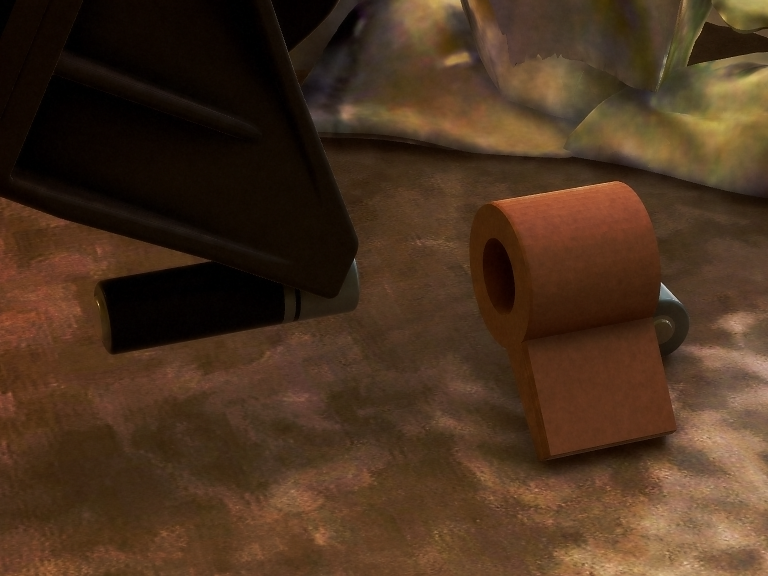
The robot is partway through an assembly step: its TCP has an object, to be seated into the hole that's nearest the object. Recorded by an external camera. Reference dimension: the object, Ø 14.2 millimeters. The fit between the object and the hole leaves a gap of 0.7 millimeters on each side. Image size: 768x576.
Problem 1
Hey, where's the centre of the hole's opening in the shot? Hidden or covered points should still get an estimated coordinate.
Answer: (498, 276)
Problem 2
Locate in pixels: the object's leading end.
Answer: (353, 273)
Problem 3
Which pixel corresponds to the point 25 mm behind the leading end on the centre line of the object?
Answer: (229, 296)
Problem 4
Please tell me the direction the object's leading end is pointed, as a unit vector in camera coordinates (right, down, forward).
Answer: [0.93, -0.17, 0.31]
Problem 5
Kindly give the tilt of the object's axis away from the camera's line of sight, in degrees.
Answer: 72
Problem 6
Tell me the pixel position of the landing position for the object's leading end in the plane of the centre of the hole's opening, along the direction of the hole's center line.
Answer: (491, 249)
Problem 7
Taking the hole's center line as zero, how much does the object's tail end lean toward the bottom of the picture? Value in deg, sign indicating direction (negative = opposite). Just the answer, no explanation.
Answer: 0
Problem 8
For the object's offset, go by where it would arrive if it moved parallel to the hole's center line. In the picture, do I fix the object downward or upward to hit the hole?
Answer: Fix it downward in the picture.
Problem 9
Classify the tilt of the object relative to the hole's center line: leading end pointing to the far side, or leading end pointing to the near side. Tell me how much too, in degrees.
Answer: 1° to the near side
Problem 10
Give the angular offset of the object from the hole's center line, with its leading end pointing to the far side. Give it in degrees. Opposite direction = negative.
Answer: -1
